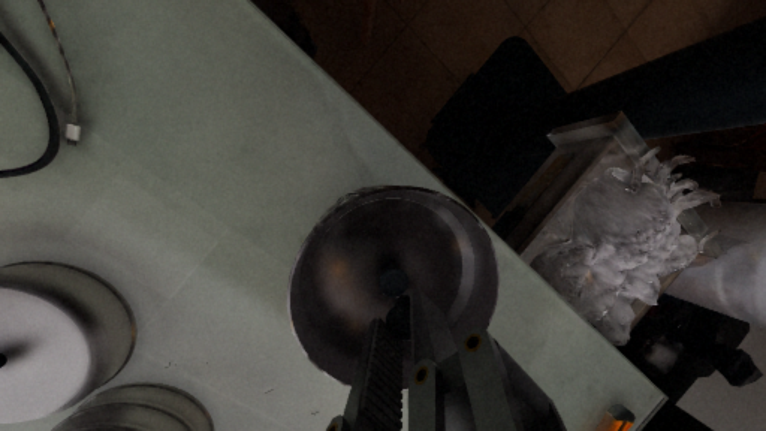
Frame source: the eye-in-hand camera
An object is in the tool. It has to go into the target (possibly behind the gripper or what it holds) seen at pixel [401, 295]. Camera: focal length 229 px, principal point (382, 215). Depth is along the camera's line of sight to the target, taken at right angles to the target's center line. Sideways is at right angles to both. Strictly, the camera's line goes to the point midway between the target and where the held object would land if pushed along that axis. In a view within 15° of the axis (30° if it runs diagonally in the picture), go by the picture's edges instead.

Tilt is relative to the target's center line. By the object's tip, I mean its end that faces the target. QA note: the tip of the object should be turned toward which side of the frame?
Left

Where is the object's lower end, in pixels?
(405, 305)

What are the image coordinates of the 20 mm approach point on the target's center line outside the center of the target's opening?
(409, 311)

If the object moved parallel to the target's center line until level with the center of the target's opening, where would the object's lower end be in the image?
(400, 296)
